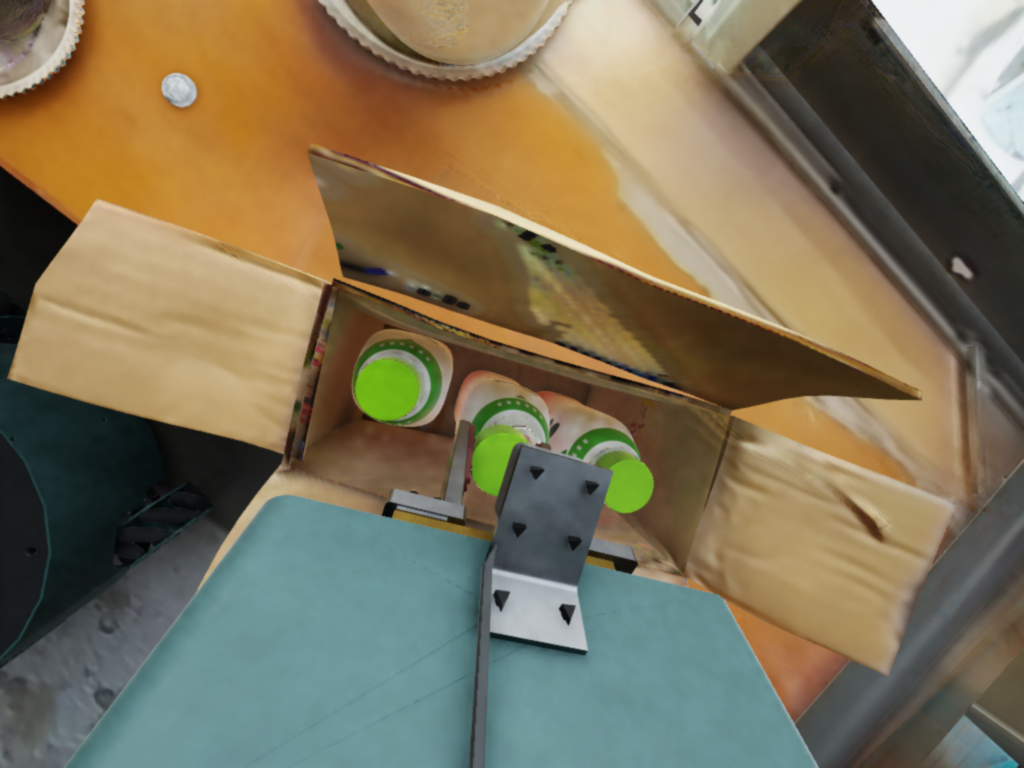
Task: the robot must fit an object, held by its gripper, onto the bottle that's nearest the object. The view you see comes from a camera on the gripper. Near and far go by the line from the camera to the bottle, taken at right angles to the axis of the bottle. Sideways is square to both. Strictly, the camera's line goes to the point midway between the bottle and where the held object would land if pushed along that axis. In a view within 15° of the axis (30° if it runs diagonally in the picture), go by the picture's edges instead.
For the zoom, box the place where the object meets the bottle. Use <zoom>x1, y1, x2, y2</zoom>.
<zoom>410, 380, 560, 530</zoom>
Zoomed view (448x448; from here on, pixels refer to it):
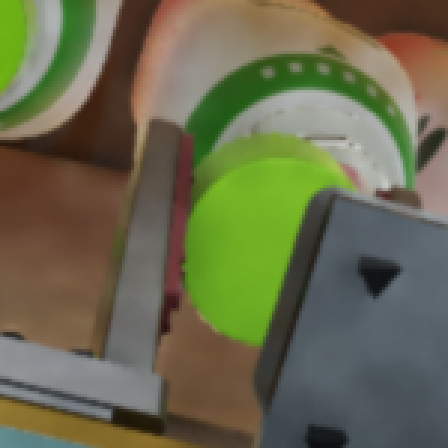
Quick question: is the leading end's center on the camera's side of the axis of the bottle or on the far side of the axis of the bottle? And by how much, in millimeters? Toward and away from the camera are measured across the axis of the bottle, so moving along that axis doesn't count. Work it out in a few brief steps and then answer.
Leading end at (267,226), bottle at (322,218)
Gap along the axis ≈ 9.9 mm
Pushed straight on, it lands at (260,210)
Its miss has a component of 35.6 px towards the camera
Scale that way ≈ 5.56 px/mm
Offset = 35.6 / 5.56 = 6.4 mm
Answer: 6.4 mm to the camera's side
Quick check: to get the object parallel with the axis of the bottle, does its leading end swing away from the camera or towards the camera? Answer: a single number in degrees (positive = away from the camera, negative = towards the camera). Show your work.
Leading end at (267,226)
10 mm back along its center line: (273,242)
If it were straight, that would be at (274,242)
The difference has a component of 0.2 px towards the camera
At about 6.12 px/mm, that's 0.2 / 6.12 = 0.0 mm
Its rear end leans asin(0.0 / 10) = 0° that way
Answer: 0
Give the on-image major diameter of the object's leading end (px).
192
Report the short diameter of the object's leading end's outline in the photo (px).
183
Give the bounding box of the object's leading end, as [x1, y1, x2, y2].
[171, 132, 360, 318]
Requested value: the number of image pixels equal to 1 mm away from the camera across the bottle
5.5
